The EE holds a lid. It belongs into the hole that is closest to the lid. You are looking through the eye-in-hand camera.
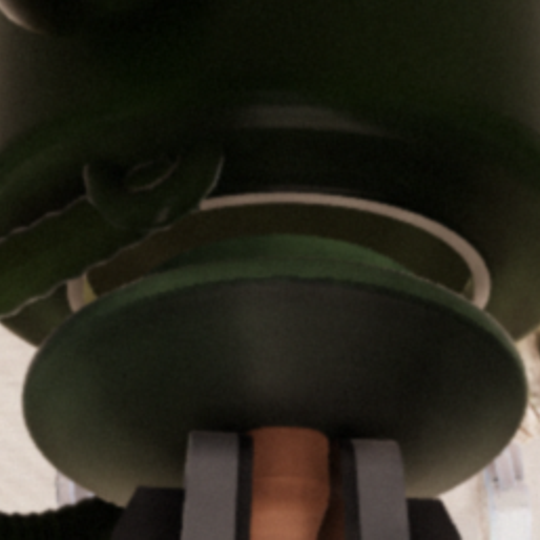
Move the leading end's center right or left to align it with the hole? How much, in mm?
0 mm
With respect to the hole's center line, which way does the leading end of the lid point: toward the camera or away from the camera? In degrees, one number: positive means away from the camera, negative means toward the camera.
+9
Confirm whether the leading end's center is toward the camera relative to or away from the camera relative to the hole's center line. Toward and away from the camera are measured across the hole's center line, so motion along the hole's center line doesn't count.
toward
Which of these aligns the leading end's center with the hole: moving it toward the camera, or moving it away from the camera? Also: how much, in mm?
away, 3 mm
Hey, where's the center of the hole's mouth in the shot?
(281, 303)
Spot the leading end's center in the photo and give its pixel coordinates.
(277, 333)
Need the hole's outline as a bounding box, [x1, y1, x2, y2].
[84, 204, 474, 376]
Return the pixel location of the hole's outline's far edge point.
(281, 377)
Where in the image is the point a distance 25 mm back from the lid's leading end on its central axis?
(279, 518)
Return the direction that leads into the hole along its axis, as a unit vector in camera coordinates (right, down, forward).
[-0.03, -0.83, 0.55]
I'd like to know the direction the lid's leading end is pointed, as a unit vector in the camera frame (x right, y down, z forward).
[-0.05, -0.74, 0.67]
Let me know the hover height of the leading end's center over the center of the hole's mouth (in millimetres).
6 mm
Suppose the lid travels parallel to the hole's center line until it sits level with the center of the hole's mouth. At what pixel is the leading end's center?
(277, 294)
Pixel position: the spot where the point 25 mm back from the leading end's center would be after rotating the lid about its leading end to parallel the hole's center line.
(278, 530)
